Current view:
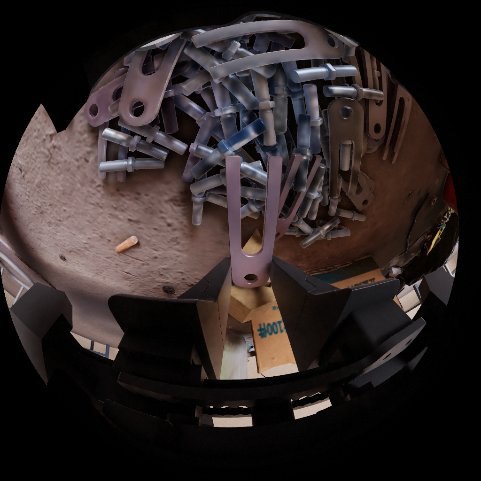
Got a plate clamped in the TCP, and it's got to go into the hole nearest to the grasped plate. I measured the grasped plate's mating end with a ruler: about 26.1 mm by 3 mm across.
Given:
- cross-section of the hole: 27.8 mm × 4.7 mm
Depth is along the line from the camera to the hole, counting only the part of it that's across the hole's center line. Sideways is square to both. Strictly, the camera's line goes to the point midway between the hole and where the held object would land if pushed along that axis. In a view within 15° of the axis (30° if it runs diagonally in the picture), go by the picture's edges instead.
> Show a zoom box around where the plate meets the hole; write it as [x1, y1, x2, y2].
[100, 150, 320, 370]
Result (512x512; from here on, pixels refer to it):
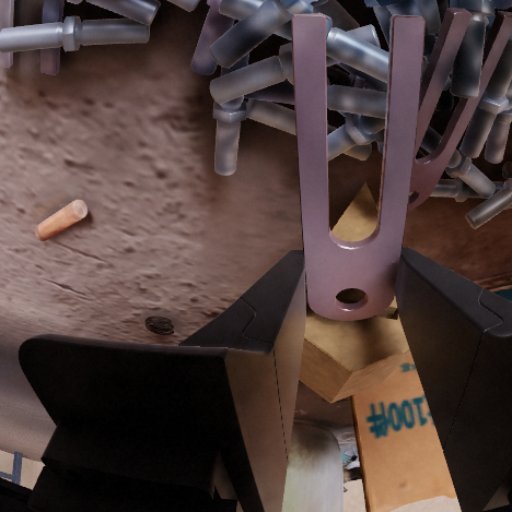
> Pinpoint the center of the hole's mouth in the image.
(357, 307)
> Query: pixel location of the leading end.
(349, 317)
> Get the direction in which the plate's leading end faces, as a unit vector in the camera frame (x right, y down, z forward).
[0.01, 0.83, 0.56]
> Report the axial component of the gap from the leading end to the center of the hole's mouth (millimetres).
3.6 mm
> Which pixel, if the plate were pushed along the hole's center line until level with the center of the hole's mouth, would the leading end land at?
(347, 322)
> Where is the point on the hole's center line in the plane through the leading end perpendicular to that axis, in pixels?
(360, 302)
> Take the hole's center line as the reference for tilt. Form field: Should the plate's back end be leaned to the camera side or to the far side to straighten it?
The back end should be leaned 7° to the camera side.
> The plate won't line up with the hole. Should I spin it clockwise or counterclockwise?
Spin it 7° clockwise.
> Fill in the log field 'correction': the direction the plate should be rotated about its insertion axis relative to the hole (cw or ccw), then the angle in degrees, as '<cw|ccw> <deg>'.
cw 7
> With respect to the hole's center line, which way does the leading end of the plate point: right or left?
right
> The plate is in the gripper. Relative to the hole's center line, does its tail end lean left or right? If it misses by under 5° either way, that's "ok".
left
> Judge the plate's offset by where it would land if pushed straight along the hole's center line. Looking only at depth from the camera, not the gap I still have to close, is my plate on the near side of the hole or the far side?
It's on the near side.
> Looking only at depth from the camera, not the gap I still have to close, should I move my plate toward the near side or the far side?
Toward the far side.
